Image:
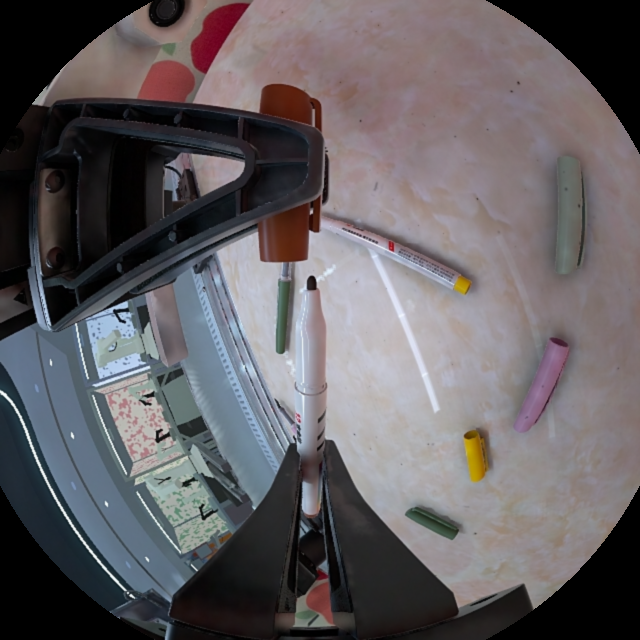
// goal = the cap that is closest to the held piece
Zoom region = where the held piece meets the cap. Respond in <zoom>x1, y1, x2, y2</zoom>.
<zoom>220, 210, 410, 400</zoom>
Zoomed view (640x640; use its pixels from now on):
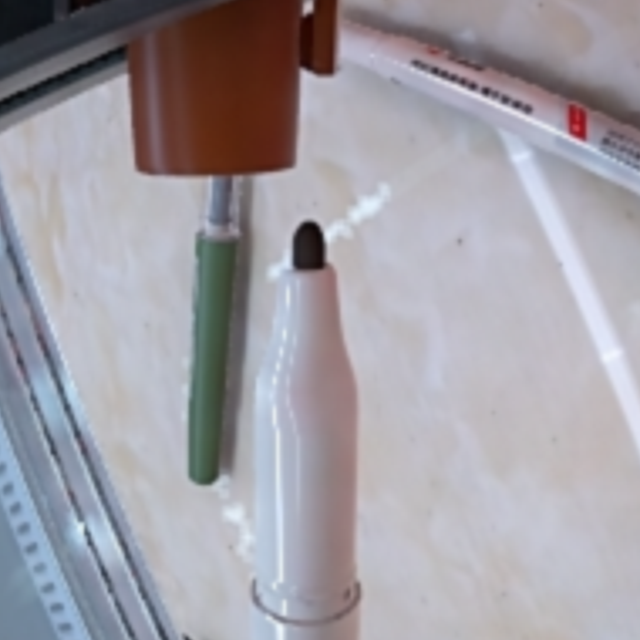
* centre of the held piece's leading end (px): [309, 220]
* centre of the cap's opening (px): [216, 168]
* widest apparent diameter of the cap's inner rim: 141 px
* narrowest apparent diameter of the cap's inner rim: 14 px
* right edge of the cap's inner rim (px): [287, 166]
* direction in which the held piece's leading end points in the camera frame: [0.02, -0.91, -0.41]
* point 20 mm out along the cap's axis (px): [225, 445]
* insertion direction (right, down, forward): [0.01, -0.94, -0.34]
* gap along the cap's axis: 4.2 mm
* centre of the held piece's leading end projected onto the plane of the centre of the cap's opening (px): [309, 162]
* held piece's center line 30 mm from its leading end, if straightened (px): [310, 579]

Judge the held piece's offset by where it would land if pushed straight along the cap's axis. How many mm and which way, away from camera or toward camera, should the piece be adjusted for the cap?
3.2 mm toward the camera.

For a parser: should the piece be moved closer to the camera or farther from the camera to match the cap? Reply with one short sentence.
It should be moved closer to the camera.
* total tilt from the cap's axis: 5°
